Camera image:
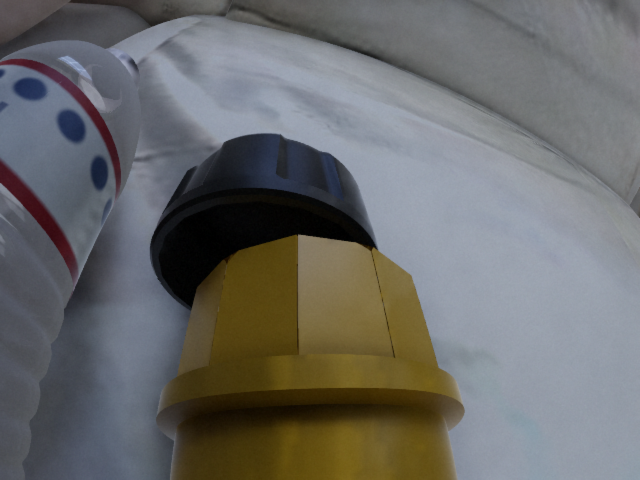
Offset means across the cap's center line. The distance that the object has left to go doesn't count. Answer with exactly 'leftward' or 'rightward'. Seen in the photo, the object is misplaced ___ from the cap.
rightward
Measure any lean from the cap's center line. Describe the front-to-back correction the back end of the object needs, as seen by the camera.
Leaning away from the camera
